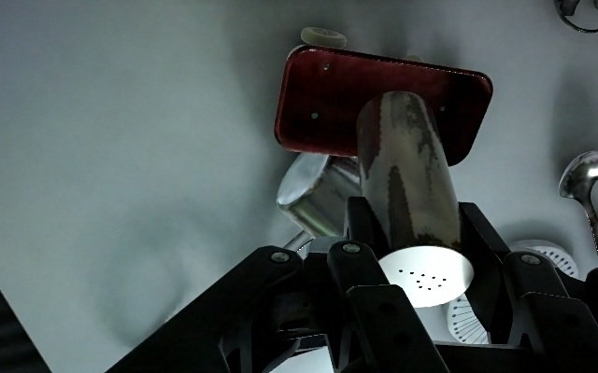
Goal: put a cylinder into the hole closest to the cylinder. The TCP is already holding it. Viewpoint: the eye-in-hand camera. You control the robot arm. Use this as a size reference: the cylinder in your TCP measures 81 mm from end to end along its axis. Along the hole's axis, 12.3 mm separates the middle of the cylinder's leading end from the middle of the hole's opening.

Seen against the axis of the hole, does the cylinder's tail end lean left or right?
Left

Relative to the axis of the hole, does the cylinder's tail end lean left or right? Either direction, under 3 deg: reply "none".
Left

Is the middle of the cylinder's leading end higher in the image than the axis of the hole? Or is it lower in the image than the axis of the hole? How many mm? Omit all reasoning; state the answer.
0.0 mm

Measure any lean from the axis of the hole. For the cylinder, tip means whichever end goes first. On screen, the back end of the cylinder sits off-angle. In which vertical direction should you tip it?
Up

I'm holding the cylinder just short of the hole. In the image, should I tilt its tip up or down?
Down

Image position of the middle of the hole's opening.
(386, 112)

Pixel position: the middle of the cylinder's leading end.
(394, 123)

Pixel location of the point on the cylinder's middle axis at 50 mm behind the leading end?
(408, 206)

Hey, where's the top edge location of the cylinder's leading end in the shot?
(399, 90)

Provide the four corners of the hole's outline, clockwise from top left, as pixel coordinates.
(293, 47), (495, 79), (461, 165), (275, 146)

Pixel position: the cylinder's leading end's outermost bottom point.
(389, 153)

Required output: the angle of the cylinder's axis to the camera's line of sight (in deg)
36 deg

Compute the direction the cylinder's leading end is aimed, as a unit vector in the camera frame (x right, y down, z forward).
[0.05, -0.68, 0.73]

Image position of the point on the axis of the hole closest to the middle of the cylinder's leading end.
(395, 123)

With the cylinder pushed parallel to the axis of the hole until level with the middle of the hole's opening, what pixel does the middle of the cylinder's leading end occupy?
(385, 112)
